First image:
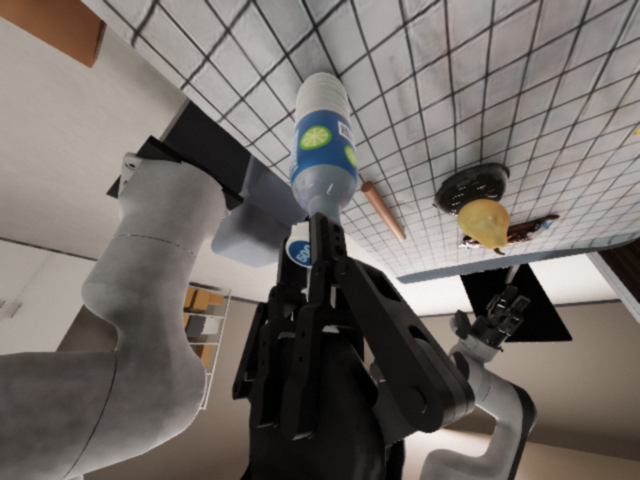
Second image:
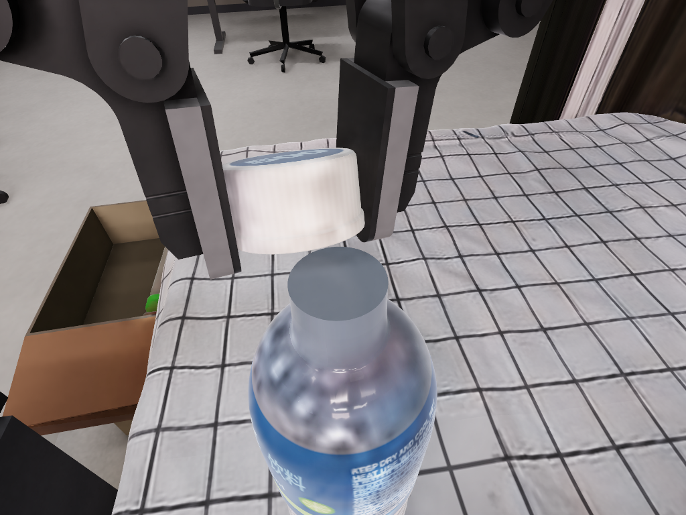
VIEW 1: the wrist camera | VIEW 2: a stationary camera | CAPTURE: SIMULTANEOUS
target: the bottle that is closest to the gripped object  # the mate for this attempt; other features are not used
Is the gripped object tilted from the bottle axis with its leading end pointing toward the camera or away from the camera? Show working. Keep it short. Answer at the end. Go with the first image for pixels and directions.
Leading end at (312, 238)
10 mm back along its center line: (308, 247)
If it were straight, that would be at (311, 250)
The difference has a component of 1.9 px toward the camera
At about 0.63 px/mm, that's 1.9 / 0.63 = 3.0 mm
Its tail end leans asin(3.0 / 10) = 17° that way, so its leading end points away from the camera
Answer: Away

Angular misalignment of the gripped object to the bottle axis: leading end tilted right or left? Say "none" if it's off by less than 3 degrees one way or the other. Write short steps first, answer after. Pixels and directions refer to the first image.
Leading end at (312, 238)
10 mm back along its center line: (308, 247)
If it were straight, that would be at (311, 250)
The difference has a component of 3.4 px left
At about 1.37 px/mm, that's 3.4 / 1.37 = 2.5 mm
Its tail end leans asin(2.5 / 10) = 14° that way, so its leading end points right
Answer: Right

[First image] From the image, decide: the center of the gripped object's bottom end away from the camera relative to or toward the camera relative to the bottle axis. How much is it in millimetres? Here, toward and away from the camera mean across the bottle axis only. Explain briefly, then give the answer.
The first image: leading end at (312, 238), bottle at (324, 225)
The second image: leading end at (298, 230), bottle at (337, 280)
Let g be the gap along the axis, d the offset away from the first image's camera, and s the offset to the right in the first image
s ≈ -10.0 mm
In the first image it looks 9.8 mm out along the axis: 0.83 g + 0.56 d + 0.02 s = 9.8
In the second image it looks 12.0 mm out along the axis: 0.68 g - 0.64 d - 0.35 s = 12.0
Solving: g = 12.2 mm, d = -0.3 mm
Answer: 0.3 mm toward

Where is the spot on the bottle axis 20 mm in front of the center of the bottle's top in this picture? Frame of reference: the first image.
(325, 247)

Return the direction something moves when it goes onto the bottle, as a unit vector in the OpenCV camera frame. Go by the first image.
[-0.01, -0.87, 0.50]

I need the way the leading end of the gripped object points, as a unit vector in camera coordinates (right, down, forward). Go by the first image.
[0.24, -0.65, 0.72]

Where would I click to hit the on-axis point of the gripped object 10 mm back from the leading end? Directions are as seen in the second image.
(292, 188)

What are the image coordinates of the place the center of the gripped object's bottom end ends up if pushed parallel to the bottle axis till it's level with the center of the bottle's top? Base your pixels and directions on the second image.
(303, 267)

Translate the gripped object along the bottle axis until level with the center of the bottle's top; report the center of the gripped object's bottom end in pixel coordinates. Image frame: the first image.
(312, 224)

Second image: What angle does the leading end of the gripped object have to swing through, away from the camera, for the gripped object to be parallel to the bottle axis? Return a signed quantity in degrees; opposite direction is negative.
+23

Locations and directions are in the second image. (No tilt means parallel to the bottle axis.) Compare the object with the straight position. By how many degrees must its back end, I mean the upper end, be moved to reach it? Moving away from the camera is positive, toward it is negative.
-23°
